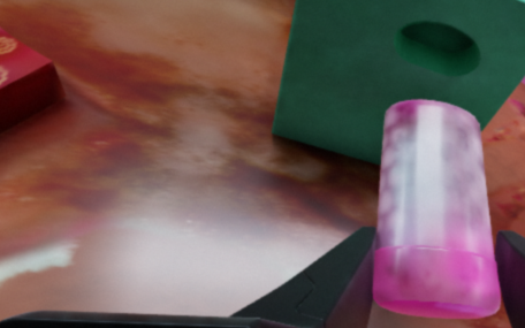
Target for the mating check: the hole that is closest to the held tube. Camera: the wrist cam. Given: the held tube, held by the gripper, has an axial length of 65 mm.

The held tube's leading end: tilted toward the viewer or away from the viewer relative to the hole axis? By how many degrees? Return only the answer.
12° toward

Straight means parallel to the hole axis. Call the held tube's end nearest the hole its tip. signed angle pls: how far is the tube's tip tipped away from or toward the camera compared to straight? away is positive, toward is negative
-12°

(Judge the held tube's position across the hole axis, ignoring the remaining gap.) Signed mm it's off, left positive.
2.1 mm

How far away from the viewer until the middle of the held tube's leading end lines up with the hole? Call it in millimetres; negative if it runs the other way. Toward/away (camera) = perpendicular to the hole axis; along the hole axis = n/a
-7.7

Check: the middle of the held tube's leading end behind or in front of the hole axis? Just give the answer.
Behind
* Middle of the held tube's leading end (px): x=434, y=118
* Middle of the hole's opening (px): x=438, y=48
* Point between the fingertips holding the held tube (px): x=432, y=245
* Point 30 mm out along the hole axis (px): x=440, y=95
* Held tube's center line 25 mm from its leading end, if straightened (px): x=435, y=172
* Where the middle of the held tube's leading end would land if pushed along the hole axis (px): x=433, y=65
